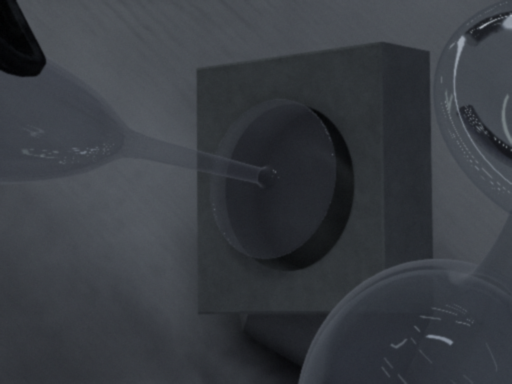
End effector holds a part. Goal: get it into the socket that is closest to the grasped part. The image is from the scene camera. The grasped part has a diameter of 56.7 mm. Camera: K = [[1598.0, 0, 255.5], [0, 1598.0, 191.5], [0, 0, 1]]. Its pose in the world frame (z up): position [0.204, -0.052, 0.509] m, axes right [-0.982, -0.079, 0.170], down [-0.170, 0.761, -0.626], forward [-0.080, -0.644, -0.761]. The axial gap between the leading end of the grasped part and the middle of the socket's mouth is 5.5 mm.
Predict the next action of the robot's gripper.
Tilt the part's tail end 6 degrees down in the image, pivoting on its leading end. Move the part 3 mm down in the image and 3 mm closer to the camera. Then push it straight in.

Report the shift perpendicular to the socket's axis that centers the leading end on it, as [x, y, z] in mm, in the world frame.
[-2.1, 3.1, -0.1]

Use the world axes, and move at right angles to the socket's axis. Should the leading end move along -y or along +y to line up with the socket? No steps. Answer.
+y

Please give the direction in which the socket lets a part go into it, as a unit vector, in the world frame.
[-0.71, -0.50, -0.49]

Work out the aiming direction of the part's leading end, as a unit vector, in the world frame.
[-0.71, -0.43, -0.56]

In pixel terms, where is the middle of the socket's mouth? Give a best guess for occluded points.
(287, 187)

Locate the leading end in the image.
(272, 178)

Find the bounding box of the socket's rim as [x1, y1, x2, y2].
[225, 104, 354, 271]

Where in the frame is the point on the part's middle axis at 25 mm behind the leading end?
(226, 167)

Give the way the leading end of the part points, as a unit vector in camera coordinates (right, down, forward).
[0.64, 0.15, 0.76]

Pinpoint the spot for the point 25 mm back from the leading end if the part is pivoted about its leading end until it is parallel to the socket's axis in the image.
(225, 174)

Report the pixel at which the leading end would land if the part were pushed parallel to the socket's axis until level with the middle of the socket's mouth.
(282, 179)
